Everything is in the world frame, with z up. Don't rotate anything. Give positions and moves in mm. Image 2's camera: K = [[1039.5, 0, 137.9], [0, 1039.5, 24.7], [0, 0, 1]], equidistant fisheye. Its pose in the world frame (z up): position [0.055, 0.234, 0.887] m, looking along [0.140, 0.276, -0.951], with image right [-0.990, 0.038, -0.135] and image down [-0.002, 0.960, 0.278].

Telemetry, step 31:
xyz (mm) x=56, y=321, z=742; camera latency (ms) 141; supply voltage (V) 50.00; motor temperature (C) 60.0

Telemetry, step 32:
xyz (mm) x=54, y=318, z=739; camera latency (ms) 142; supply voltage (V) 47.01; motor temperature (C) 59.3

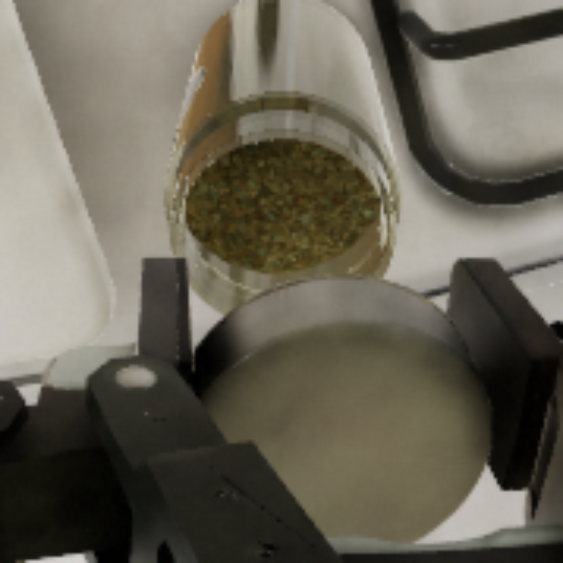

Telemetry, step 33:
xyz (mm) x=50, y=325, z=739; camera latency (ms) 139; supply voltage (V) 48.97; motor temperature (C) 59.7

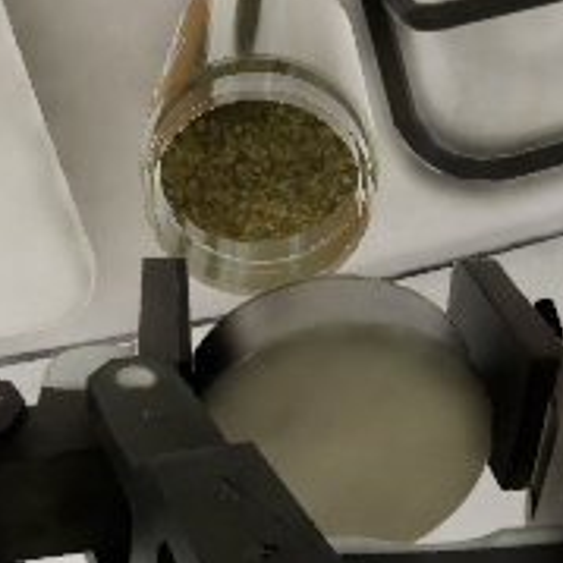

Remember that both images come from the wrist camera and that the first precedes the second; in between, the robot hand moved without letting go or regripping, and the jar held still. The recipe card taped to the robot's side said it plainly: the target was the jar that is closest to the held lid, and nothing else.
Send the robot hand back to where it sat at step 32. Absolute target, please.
x=54, y=318, z=739
